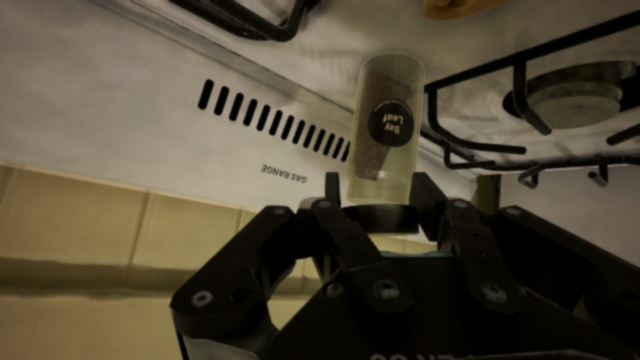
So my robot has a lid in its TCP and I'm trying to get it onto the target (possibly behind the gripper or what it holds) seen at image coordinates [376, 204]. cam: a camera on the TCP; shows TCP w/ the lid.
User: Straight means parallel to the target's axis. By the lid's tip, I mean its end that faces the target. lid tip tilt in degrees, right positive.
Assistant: -9.5
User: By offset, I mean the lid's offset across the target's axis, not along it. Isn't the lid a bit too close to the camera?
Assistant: Yes
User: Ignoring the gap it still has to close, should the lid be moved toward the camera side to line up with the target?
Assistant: No
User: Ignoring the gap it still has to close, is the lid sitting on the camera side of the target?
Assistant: Yes
